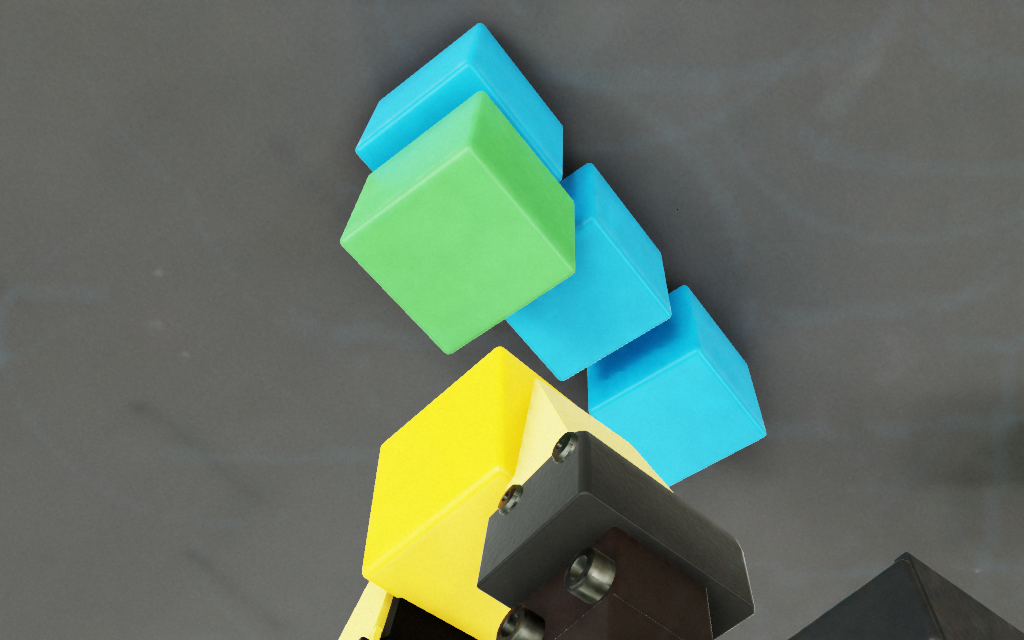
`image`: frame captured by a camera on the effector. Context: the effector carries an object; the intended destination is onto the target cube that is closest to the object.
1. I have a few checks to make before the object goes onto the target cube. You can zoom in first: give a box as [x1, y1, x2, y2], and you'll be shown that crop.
[360, 80, 850, 570]
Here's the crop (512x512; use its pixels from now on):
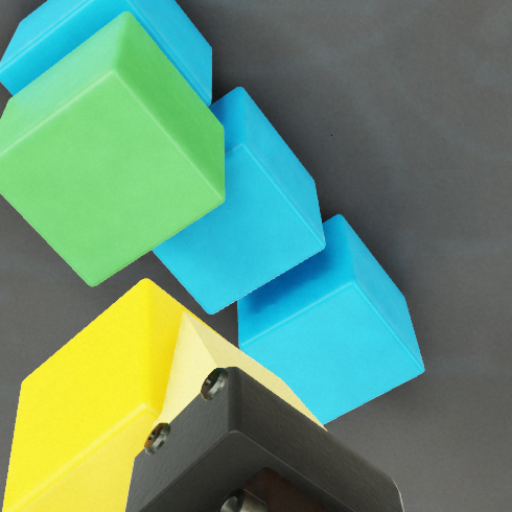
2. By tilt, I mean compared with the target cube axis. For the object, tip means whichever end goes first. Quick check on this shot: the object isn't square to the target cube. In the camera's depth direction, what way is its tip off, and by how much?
Toward the camera, 2°
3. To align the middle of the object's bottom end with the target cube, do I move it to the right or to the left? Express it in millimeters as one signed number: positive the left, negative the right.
-13.2
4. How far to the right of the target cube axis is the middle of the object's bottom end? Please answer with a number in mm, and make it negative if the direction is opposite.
-13.2
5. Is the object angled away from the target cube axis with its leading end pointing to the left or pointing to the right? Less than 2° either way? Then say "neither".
Left
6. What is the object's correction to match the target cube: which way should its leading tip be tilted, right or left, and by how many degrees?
Right, 4 degrees
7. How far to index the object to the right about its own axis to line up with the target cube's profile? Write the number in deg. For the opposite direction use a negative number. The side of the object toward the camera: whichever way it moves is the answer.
8
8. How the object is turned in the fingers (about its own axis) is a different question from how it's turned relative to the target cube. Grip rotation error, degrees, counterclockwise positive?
-7°
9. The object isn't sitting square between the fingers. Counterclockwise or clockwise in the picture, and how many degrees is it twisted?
Clockwise, 7°
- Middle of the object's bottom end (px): (147, 378)
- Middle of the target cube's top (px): (226, 234)
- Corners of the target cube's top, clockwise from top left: (122, 220), (244, 140), (329, 248), (209, 319)
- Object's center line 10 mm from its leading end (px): (148, 420)
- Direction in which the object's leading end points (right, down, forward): [-0.01, -0.55, 0.84]
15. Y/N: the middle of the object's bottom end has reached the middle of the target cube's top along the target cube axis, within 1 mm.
No
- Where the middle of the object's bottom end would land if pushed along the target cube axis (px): (161, 232)
